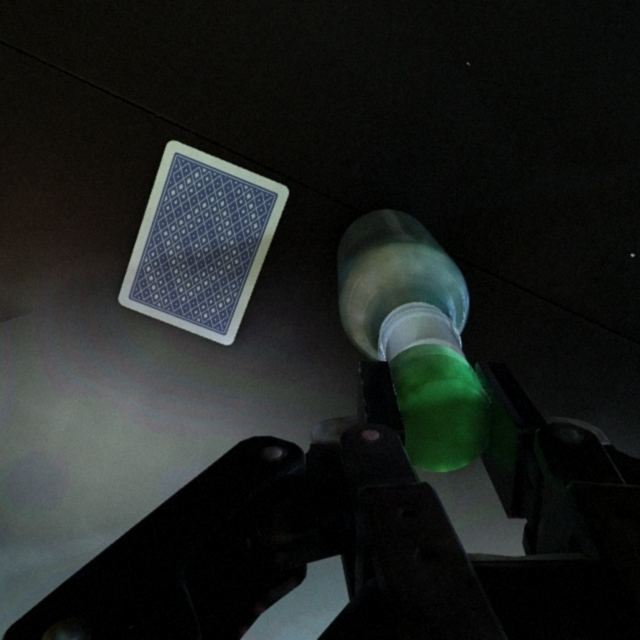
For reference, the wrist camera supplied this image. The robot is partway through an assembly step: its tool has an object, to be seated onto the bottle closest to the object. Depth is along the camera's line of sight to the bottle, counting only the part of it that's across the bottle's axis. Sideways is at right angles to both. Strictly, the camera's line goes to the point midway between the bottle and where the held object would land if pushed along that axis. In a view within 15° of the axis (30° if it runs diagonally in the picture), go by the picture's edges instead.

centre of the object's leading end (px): (426, 386)
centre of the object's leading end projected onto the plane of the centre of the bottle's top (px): (426, 385)
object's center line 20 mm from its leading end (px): (439, 422)
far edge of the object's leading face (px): (440, 426)
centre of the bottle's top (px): (429, 375)
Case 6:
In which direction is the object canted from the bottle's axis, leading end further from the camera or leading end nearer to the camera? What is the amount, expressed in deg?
nearer, 3°
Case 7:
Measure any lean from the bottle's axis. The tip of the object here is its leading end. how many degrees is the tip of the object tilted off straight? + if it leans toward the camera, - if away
+3°
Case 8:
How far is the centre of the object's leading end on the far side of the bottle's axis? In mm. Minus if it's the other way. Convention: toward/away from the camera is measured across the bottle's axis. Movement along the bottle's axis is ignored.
2.4
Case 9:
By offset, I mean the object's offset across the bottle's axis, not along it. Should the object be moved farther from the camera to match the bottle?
No
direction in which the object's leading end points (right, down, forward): [-0.01, -0.33, 0.94]
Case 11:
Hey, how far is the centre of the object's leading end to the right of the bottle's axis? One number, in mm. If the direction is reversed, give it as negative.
-1.9
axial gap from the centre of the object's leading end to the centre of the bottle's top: 1.0 mm
